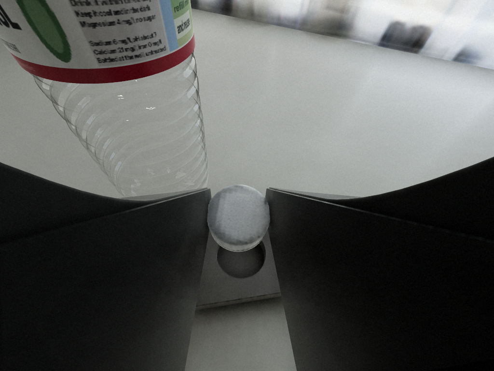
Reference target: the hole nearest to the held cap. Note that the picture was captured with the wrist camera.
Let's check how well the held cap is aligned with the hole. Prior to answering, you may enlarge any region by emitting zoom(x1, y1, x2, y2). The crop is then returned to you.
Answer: zoom(200, 200, 320, 320)
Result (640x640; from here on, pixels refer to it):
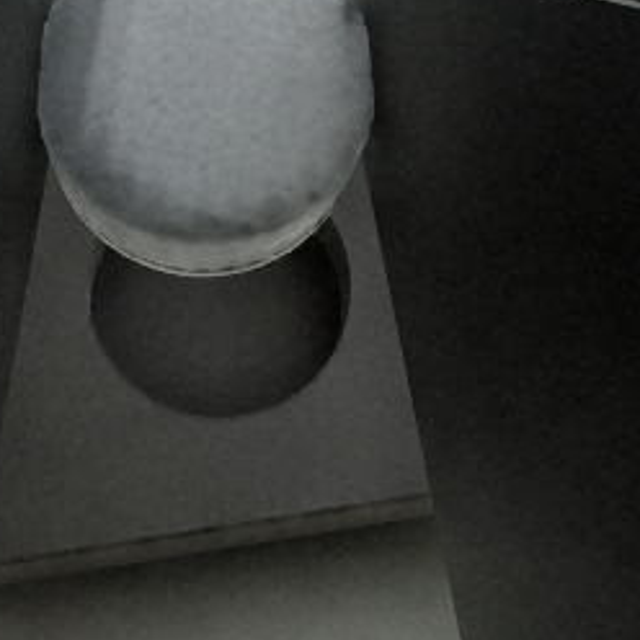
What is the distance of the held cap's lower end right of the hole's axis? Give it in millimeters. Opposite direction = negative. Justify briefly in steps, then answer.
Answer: Lower end at (204, 116), hole at (219, 277)
Gap along the axis ≈ 31.7 mm
Pushed straight in, it lands at (197, 243)
Its miss has a component of 24.8 px left
Scale that way ≈ 8.83 px/mm
Offset = 24.8 / 8.83 = 2.8 mm
Final answer: -2.8
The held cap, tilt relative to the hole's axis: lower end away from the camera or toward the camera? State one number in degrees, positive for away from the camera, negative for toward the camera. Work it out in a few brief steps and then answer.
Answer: If it were straight, the held cap would be seen about 27° from end-on
It's seen about 16° from end-on
Its rear end leans 27 - 16 = 11° toward the camera, so its lower end points away from the camera
Final answer: 11
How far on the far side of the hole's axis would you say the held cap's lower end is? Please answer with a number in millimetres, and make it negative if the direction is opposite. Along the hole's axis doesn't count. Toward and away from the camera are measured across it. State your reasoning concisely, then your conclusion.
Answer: Lower end at (204, 116), hole at (219, 277)
Gap along the axis ≈ 31.7 mm
Pushed straight in, it lands at (197, 243)
Its miss has a component of 31.4 px away from the camera
Scale that way ≈ 8.66 px/mm
Offset = 31.4 / 8.66 = 3.6 mm
Final answer: 3.6
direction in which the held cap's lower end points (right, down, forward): [-0.05, 0.44, 0.90]
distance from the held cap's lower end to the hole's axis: 4.6 mm
